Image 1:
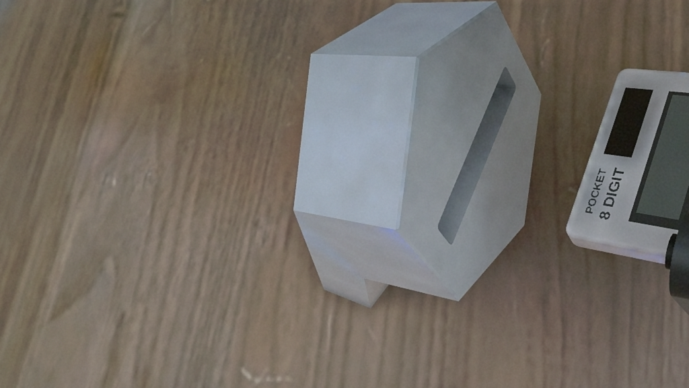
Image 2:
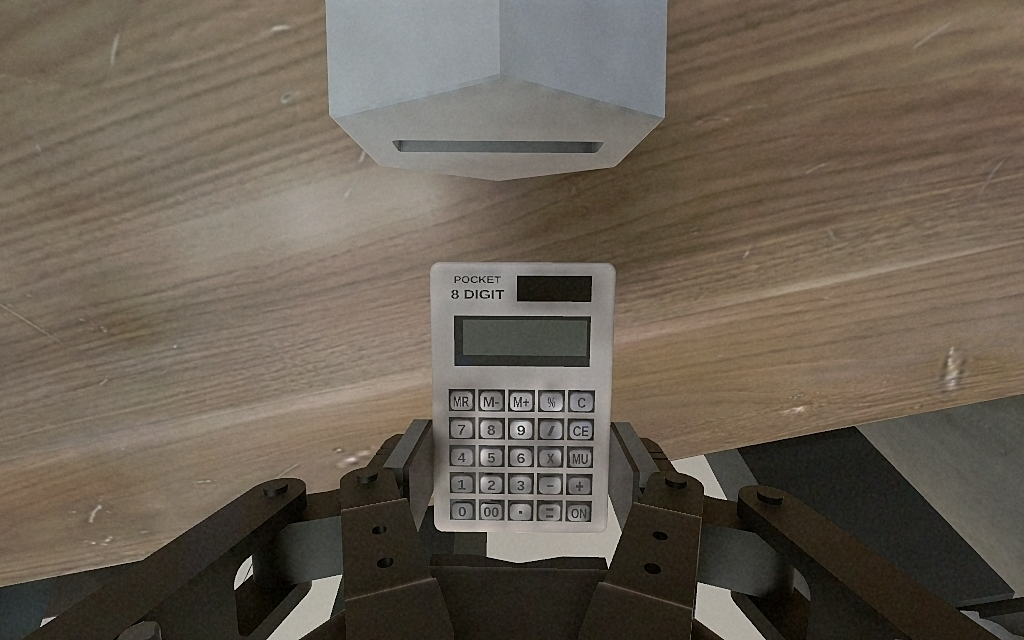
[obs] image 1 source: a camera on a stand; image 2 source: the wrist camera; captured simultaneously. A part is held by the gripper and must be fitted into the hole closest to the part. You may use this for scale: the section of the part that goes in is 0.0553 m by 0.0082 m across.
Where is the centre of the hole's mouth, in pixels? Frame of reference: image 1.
[478, 153]
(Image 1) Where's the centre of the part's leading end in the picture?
[594, 153]
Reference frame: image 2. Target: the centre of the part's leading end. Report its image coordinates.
[522, 262]
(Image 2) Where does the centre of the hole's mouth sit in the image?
[498, 146]
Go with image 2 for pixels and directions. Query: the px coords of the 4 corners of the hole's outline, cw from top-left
[390, 140], [605, 141], [596, 153], [399, 151]
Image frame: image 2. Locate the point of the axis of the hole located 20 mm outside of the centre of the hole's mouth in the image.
[498, 218]
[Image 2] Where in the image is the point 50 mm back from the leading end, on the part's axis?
[521, 422]
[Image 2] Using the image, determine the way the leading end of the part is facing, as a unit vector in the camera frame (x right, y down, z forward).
[0.00, -0.99, -0.12]
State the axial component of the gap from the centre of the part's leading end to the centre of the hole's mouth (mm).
32 mm
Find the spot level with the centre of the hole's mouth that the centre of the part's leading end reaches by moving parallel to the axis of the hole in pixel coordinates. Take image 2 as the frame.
[522, 152]
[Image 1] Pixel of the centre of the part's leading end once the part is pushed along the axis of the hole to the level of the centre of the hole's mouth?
[492, 143]
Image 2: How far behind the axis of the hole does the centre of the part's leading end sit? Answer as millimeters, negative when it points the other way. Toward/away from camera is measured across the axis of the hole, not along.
6
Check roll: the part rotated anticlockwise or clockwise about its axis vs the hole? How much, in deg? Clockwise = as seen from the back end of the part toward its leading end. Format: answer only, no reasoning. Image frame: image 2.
anticlockwise, 3°
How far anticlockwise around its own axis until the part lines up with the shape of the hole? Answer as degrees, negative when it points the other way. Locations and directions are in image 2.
-3
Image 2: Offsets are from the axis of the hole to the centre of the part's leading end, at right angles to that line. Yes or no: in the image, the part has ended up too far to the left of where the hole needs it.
No
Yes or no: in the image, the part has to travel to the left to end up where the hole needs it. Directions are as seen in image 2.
Yes
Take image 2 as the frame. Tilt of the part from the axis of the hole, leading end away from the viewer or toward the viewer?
toward
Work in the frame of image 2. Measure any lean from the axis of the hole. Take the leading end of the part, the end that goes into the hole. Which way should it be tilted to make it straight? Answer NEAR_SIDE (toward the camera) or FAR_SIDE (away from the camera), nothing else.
FAR_SIDE
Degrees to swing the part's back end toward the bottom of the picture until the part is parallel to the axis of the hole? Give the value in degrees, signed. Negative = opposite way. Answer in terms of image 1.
-1
